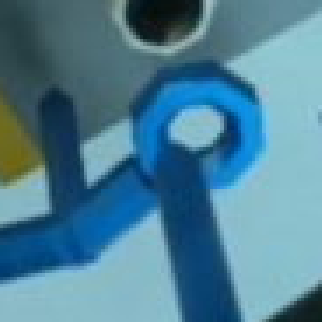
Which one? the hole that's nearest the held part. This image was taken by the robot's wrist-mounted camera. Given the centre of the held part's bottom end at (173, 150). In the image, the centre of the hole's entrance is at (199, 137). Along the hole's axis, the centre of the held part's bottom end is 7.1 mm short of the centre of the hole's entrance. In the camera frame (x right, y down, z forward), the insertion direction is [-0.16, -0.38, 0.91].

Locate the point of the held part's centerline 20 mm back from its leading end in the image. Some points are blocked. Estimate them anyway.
(196, 250)
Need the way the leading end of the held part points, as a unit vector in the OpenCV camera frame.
[-0.15, -0.38, 0.91]
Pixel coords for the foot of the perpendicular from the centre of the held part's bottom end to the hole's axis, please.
(208, 168)
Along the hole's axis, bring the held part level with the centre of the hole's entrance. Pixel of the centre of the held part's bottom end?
(165, 119)
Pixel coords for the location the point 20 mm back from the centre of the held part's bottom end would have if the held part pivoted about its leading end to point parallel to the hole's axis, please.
(198, 250)
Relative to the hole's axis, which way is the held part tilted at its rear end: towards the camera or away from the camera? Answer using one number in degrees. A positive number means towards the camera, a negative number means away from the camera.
0
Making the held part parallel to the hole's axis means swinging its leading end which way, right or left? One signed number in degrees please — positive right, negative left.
-1
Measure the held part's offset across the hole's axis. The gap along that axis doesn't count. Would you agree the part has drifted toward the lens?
Yes
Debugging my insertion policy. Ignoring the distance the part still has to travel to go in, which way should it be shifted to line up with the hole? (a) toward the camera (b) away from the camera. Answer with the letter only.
b
